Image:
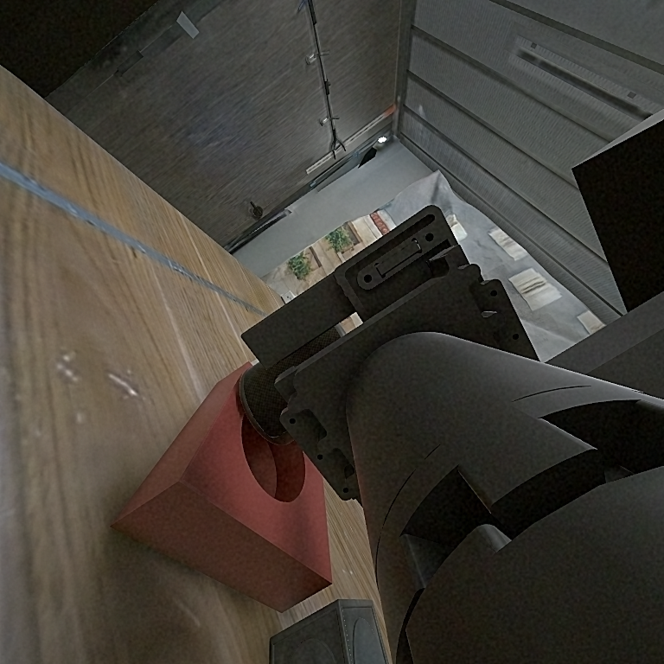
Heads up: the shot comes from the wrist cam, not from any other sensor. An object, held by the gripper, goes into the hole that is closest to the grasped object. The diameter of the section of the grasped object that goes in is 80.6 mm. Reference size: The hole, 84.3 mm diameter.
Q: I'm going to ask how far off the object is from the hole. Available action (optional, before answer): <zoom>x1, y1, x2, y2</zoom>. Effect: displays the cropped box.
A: <zoom>120, 260, 430, 570</zoom>
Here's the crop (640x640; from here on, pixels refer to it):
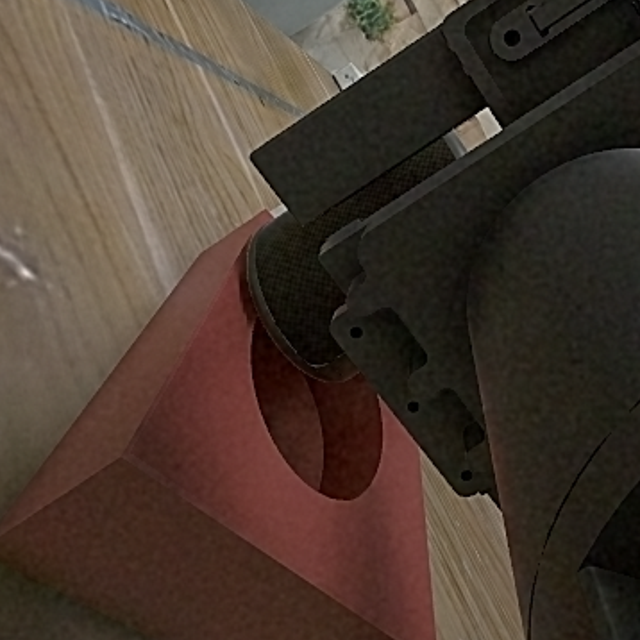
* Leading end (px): (305, 299)
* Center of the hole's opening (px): (324, 381)
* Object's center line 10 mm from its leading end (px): (323, 288)
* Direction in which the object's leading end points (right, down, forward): [-0.83, 0.55, 0.06]
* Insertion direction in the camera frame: [-0.83, 0.56, 0.07]
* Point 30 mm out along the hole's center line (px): (382, 344)
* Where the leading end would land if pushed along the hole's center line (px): (300, 302)
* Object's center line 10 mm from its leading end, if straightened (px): (322, 288)

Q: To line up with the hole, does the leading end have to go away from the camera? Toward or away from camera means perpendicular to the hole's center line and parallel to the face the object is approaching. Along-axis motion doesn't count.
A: No
